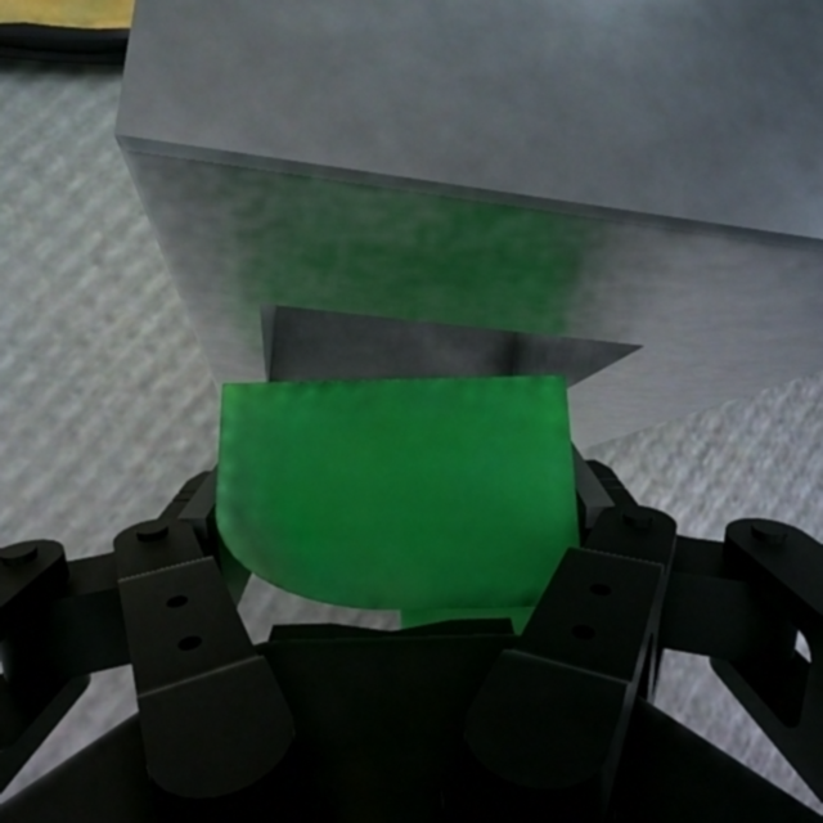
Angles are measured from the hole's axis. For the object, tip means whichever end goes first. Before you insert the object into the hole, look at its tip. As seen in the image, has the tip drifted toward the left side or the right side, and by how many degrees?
The left side, 4 degrees
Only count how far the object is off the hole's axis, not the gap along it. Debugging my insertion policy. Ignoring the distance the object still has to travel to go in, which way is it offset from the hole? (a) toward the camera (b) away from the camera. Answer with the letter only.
b
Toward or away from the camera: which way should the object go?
Toward the camera
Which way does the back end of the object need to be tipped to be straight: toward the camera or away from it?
The back end needs to be tipped away from the camera.
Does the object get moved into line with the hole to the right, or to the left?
right
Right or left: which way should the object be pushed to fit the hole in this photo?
It should be pushed to the right.
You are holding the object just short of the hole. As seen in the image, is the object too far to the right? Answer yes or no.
No
